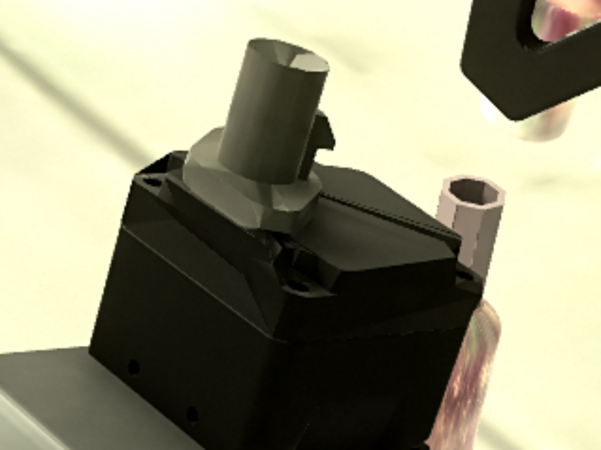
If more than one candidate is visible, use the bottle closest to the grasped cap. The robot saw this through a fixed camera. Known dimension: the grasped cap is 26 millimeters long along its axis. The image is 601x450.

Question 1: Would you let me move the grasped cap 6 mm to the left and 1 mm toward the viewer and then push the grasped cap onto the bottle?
Not yet. Tilt the grasped cap's top 7° to the left and 2° away from the viewer, pivoting on its leading end. Then make that move, and push it straight on.
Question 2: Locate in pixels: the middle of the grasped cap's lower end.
(521, 119)
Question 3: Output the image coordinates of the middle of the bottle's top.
(473, 191)
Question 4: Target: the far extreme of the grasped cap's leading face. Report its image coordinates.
(526, 97)
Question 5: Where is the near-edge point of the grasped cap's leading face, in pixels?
(516, 141)
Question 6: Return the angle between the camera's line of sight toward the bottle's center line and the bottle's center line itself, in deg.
61
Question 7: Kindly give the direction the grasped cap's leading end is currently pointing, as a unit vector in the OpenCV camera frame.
[-0.27, 0.71, 0.65]
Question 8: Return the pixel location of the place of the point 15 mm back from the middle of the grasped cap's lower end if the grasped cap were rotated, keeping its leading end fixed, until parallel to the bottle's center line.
(538, 43)
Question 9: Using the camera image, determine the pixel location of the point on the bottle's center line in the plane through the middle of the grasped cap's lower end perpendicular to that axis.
(490, 116)
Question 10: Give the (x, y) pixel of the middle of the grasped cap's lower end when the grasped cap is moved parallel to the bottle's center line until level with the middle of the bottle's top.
(503, 194)
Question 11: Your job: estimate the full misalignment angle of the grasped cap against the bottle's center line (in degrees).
8
